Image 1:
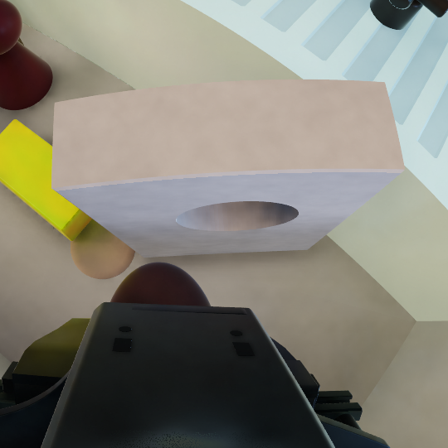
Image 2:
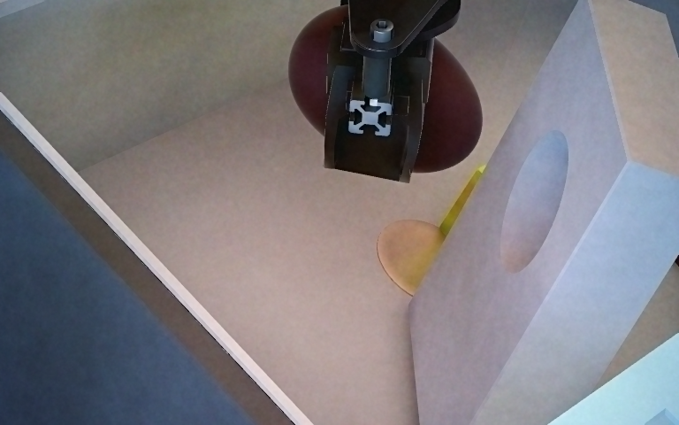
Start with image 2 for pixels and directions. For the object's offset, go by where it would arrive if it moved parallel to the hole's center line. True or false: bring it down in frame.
True
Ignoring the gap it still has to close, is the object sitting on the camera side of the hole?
No
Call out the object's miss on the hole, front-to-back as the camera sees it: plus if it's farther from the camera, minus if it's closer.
+26.7 mm
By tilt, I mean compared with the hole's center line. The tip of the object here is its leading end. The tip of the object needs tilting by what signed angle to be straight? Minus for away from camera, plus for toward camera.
+10°
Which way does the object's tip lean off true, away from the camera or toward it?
Away
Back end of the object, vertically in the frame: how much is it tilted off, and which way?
12°, up
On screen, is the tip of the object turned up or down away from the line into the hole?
down
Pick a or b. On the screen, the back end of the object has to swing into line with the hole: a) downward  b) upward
a
